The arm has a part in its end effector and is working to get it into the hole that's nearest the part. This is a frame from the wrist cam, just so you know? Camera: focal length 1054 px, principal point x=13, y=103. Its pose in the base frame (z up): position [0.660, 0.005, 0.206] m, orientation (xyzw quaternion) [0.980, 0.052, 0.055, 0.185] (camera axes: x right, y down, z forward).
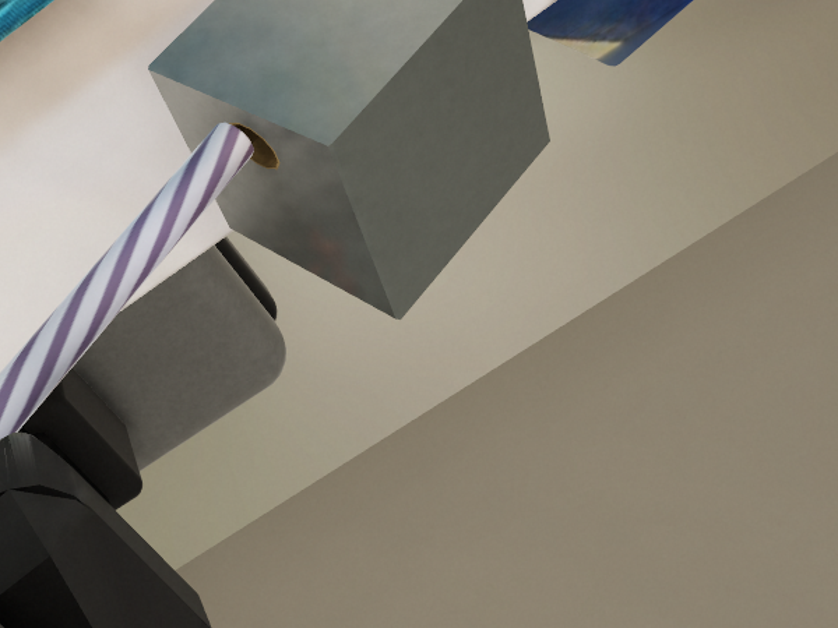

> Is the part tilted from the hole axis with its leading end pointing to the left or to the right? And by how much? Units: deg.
left, 2°

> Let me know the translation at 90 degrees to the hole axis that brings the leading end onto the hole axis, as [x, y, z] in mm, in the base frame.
[2.5, -3.5, -1.2]

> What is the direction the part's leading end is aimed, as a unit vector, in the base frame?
[0.64, 0.60, -0.48]

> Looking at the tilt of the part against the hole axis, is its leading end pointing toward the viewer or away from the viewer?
away

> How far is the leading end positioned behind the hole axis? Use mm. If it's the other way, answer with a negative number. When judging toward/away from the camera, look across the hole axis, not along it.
-3.3

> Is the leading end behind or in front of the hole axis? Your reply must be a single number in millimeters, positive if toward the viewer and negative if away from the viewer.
3.3

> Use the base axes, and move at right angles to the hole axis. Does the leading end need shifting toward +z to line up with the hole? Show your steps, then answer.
Move to the right ≈ 2.9 mm, along [0.74, -0.47, 0.48]
Move away from the viewer ≈ 3.3 mm, along [0.10, -0.63, -0.77]
z: 2.9 × 0.48 + 3.3 × -0.77 = -1.1 mm
Final answer: no

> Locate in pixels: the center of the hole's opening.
x=253, y=146

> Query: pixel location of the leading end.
x=236, y=137

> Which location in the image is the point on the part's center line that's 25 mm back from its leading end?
x=140, y=249

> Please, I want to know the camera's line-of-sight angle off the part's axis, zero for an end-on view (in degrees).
66°

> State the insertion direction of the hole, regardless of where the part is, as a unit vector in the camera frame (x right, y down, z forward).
[0.70, -0.67, 0.25]

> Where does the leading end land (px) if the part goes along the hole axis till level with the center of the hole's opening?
x=245, y=128
